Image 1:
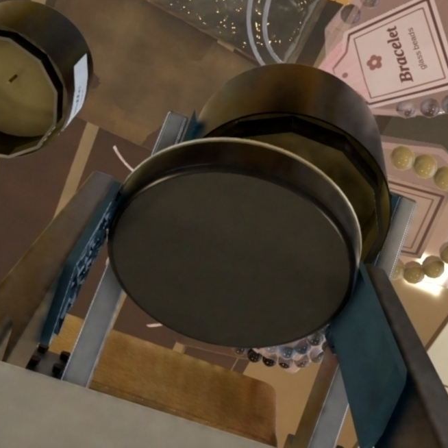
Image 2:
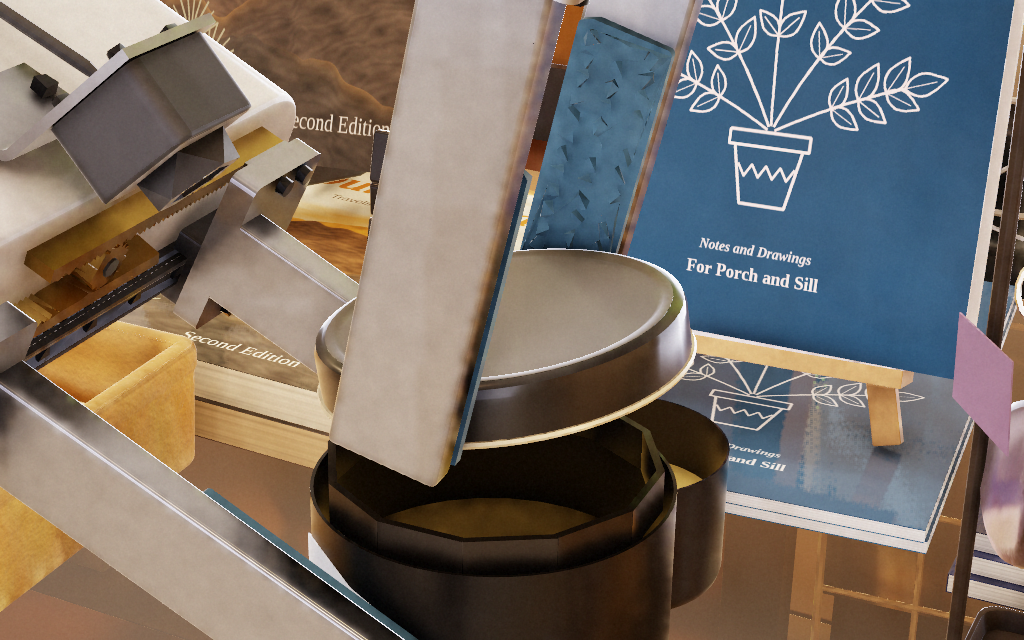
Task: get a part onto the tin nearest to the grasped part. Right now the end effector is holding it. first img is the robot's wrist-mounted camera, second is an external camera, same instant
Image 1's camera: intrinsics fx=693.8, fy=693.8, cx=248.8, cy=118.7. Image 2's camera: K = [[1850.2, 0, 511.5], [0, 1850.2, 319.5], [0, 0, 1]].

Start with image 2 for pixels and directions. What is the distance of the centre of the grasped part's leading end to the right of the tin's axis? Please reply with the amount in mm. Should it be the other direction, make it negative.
+2

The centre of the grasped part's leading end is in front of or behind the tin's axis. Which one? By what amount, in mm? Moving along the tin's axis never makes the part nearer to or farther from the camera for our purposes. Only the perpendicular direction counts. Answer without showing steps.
Behind, 11 mm

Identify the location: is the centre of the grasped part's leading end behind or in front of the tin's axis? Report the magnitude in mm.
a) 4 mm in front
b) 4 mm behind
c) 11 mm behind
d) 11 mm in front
c

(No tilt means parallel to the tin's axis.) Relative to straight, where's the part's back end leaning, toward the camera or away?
It's leaning away from the camera.

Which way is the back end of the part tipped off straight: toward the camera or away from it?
The back end is tipped away from the camera.
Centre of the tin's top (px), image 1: (278, 221)
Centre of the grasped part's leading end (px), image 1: (235, 239)
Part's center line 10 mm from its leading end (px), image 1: (229, 266)
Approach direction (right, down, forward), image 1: [0.09, -0.41, 0.91]
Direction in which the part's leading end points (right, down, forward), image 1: [0.13, -0.54, 0.83]
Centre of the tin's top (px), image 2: (493, 454)
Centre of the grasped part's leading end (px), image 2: (506, 365)
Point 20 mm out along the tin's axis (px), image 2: (494, 350)
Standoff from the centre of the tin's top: 12 mm
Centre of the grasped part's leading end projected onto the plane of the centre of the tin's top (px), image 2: (505, 426)
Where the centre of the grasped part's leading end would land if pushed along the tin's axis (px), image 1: (239, 215)

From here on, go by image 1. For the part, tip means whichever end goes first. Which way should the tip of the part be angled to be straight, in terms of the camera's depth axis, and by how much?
Away from the camera, 9.0°

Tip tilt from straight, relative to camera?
9.0° toward the camera.

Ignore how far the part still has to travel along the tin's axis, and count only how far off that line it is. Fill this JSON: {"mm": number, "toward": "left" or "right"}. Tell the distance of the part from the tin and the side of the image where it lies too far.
{"mm": 11, "toward": "left"}

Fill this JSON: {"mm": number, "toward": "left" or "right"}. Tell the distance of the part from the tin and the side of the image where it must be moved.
{"mm": 11, "toward": "right"}
